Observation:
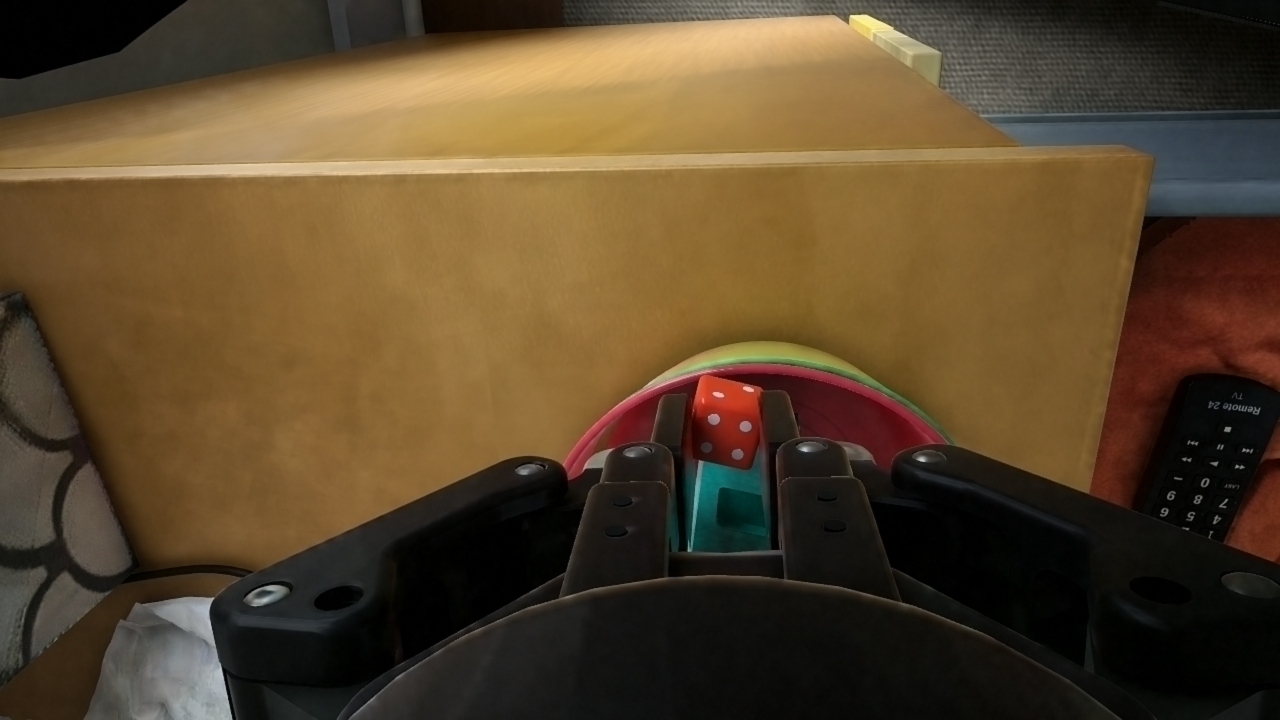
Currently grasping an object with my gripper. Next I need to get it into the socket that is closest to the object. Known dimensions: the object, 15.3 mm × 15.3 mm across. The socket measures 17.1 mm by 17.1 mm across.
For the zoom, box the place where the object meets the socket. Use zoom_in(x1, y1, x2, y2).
zoom_in(580, 320, 880, 620)
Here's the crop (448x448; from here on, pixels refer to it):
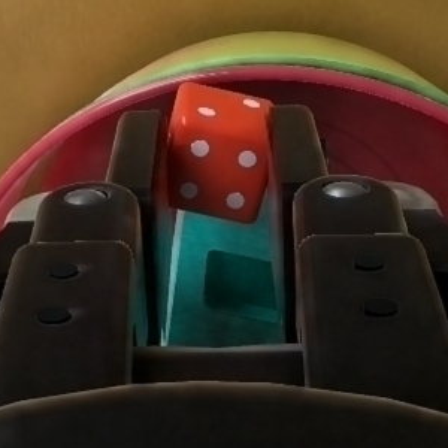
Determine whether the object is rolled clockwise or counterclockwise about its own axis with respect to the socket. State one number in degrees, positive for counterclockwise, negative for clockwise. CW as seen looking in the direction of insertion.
3
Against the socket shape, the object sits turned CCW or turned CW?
CCW
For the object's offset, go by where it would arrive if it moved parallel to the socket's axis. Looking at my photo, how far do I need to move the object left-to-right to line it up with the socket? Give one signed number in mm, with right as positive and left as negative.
+11.4 mm
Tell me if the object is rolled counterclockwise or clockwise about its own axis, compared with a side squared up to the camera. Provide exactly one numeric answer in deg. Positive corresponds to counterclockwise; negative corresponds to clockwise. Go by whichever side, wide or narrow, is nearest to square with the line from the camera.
7
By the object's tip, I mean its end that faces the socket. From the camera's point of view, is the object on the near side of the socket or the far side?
The near side.
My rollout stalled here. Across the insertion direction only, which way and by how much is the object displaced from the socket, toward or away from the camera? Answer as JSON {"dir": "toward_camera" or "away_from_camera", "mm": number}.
{"dir": "toward_camera", "mm": 3.3}
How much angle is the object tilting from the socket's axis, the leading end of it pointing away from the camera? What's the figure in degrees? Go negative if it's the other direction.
-3
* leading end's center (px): x=205, y=195
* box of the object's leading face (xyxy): [155, 163, 255, 230]
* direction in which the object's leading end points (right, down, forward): [-0.20, 0.91, 0.37]
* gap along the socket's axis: 15.7 mm
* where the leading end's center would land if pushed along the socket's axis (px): x=185, y=279
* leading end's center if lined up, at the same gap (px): x=279, y=204
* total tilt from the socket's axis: 3°
